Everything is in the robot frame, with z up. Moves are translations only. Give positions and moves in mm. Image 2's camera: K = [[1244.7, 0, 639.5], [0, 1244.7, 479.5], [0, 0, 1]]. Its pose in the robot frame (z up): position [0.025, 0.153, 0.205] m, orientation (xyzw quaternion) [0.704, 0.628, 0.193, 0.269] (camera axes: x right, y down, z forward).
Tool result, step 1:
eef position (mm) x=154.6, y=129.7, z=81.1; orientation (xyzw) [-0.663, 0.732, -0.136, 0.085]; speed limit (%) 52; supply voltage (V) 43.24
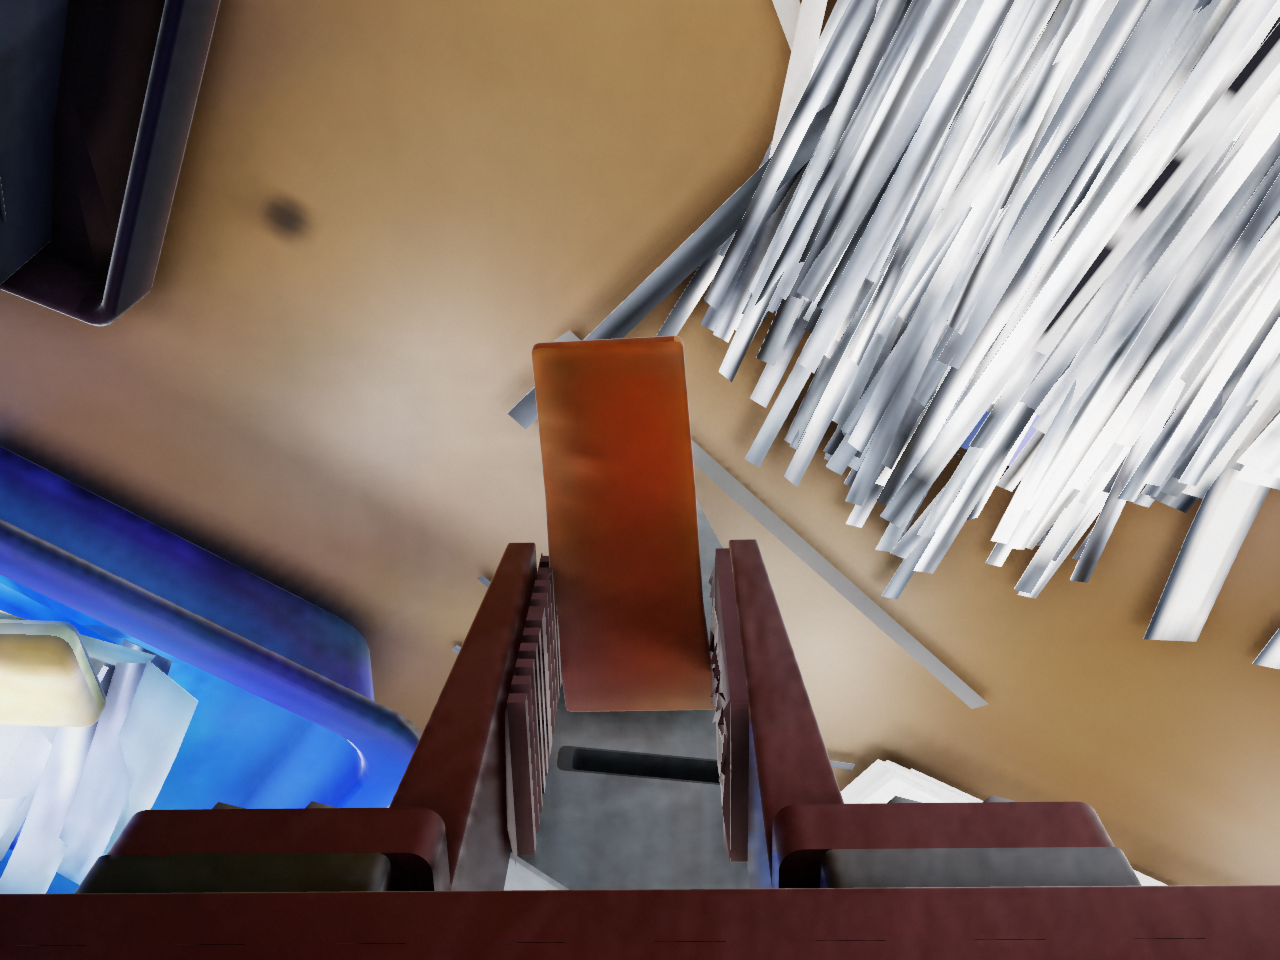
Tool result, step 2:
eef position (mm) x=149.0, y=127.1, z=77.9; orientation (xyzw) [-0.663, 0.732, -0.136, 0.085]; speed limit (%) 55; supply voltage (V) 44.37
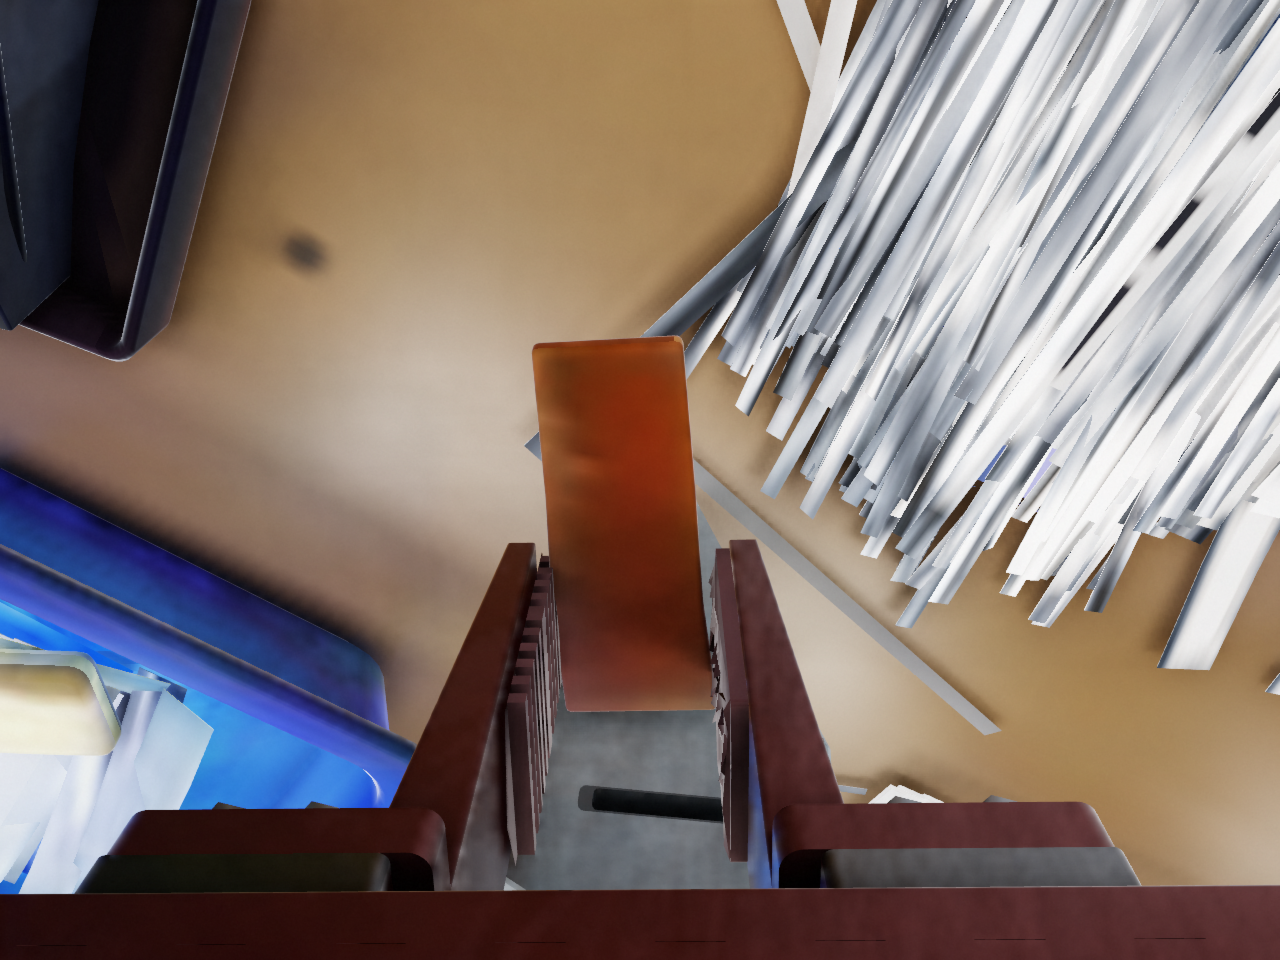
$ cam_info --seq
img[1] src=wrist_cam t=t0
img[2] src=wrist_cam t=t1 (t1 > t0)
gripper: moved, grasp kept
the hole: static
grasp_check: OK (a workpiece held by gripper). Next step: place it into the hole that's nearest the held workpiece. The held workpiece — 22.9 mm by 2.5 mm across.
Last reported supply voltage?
44.37 V
